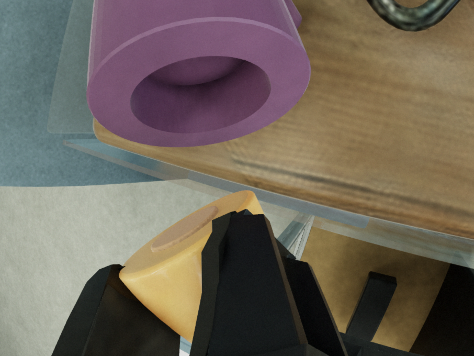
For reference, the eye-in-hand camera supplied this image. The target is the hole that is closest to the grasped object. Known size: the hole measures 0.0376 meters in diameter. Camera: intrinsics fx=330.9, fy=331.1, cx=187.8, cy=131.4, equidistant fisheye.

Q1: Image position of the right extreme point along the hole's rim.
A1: (270, 92)

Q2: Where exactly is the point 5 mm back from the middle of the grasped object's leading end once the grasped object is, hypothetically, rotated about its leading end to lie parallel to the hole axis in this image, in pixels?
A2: (183, 247)

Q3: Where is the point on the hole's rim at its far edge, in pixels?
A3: (202, 132)

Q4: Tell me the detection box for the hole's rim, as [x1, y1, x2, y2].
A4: [130, 55, 270, 133]

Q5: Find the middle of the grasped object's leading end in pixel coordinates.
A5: (181, 226)

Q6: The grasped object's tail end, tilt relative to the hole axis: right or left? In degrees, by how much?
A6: Right, 25 deg

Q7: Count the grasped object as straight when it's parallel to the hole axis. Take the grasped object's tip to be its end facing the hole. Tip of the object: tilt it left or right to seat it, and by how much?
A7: Right by 25°

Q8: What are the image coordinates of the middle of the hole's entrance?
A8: (201, 101)

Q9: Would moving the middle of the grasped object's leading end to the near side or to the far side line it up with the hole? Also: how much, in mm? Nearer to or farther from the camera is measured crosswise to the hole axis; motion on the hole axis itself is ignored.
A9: Near side, 1.7 mm

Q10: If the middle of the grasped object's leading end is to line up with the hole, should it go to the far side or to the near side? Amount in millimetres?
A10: Near side, 1.7 mm

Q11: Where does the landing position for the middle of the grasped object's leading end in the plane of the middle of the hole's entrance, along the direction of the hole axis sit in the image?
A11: (168, 108)

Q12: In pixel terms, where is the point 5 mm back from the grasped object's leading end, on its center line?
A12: (192, 244)

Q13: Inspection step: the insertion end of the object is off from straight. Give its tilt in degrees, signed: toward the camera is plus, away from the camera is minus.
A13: 22°

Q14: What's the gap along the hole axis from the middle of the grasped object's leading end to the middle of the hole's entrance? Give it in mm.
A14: 31.8 mm
